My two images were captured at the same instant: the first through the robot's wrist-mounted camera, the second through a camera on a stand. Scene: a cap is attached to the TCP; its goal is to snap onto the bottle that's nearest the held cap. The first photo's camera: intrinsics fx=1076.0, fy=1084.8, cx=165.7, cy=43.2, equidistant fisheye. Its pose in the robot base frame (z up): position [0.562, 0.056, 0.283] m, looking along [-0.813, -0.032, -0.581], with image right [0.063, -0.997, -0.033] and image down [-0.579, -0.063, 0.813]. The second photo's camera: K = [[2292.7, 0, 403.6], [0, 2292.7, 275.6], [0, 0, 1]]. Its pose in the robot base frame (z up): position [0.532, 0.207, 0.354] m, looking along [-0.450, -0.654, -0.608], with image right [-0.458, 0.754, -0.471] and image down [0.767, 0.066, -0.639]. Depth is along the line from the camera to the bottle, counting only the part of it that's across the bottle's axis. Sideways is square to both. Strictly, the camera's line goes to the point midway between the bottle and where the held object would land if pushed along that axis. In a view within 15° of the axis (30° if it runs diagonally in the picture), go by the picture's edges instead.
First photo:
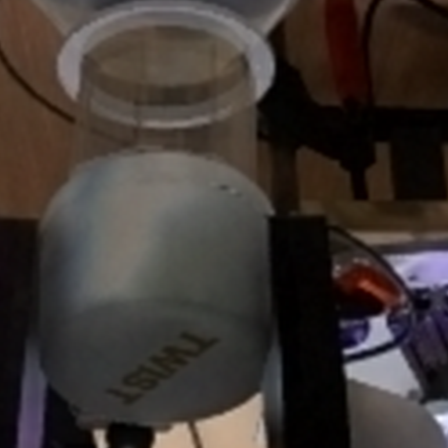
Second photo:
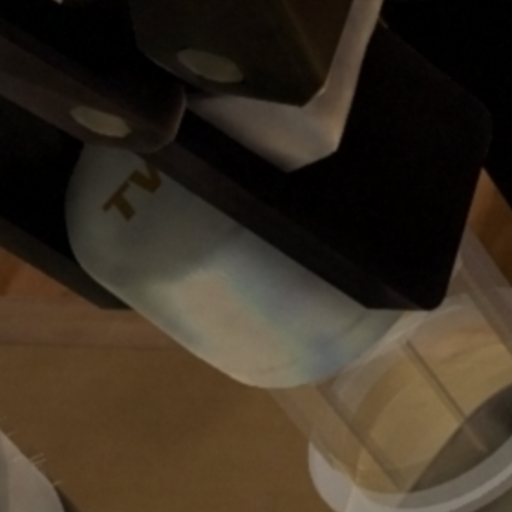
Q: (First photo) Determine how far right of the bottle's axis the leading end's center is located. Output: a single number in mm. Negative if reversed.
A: -0.1

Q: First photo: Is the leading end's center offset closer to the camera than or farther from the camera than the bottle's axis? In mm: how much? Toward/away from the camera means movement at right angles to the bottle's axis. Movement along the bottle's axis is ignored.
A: Closer, 0.2 mm

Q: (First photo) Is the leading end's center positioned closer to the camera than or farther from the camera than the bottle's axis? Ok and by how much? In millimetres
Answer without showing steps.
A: Closer, 0.2 mm

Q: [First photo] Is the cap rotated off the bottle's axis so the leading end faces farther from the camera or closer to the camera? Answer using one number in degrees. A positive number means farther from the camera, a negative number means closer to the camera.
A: 15
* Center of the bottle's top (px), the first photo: (160, 193)
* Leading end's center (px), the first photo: (158, 234)
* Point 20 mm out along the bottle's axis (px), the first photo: (155, 330)
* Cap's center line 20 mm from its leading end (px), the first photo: (156, 358)
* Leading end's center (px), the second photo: (318, 243)
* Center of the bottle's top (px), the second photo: (349, 282)
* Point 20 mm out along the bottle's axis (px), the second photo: (248, 150)
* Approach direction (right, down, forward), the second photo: [0.47, 0.64, 0.61]
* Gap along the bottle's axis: 6.3 mm
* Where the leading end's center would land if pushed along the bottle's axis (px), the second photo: (349, 283)
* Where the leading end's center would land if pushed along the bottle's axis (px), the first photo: (160, 192)

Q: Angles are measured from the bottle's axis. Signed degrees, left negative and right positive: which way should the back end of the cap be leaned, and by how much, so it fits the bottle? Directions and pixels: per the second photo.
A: +13°

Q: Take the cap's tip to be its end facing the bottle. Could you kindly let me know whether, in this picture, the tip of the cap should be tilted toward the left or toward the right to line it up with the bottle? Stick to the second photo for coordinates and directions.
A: The tip should be tilted toward the left.
